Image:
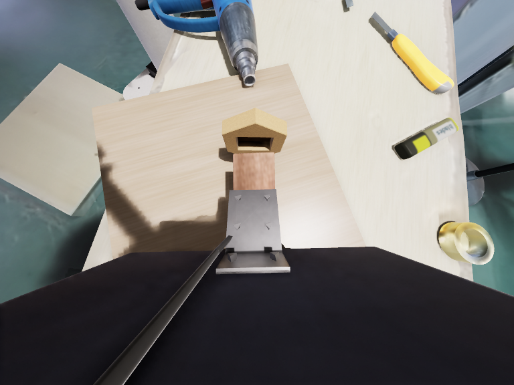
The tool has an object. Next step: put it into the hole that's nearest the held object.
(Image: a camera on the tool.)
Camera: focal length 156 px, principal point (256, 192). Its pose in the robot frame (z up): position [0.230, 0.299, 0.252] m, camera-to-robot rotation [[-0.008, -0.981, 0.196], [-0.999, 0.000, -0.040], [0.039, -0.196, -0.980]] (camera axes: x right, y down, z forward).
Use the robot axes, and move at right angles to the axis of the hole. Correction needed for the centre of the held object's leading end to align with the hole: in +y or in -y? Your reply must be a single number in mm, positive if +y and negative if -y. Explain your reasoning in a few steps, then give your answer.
Move right ≈ -0.7 mm, along [0.00, -1.00, 0.03]
Move away from the camera ≈ 12.8 mm, along [0.00, -0.03, -1.00]
y: -0.7 × -1.0 + 12.8 × -0.03 = 0.3 mm
Final answer: 0.3
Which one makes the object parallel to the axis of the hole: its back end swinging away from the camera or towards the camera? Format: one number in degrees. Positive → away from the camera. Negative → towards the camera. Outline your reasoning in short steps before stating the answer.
If it were straight, the object would be seen about 66° from end-on
It's seen about 75° from end-on
Its back end leans 75 - 66 = 9° away from the camera, so its leading end points towards the camera
Final answer: -9
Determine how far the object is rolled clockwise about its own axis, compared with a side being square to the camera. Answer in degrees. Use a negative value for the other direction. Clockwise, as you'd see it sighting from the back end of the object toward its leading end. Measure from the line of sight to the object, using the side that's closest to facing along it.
-6
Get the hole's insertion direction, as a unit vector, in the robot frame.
[1.00, 0.00, 0.00]
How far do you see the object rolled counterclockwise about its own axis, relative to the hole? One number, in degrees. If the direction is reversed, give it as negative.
8
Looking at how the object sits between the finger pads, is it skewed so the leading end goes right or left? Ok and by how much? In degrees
Right, 1°
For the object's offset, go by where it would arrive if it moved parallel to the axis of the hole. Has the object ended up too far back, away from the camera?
No
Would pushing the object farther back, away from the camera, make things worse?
No
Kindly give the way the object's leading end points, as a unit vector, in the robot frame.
[0.99, 0.01, 0.16]
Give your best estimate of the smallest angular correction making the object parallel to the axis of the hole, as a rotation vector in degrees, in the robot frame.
[0, 9, 0]
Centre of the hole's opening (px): (254, 144)
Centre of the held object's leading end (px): (255, 156)
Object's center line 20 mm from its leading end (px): (255, 175)
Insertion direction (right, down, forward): [-0.01, -0.98, 0.20]
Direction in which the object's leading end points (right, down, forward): [-0.01, -1.00, 0.04]
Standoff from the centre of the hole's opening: 21.1 mm
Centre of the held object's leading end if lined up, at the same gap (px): (254, 161)
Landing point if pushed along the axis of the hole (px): (255, 138)
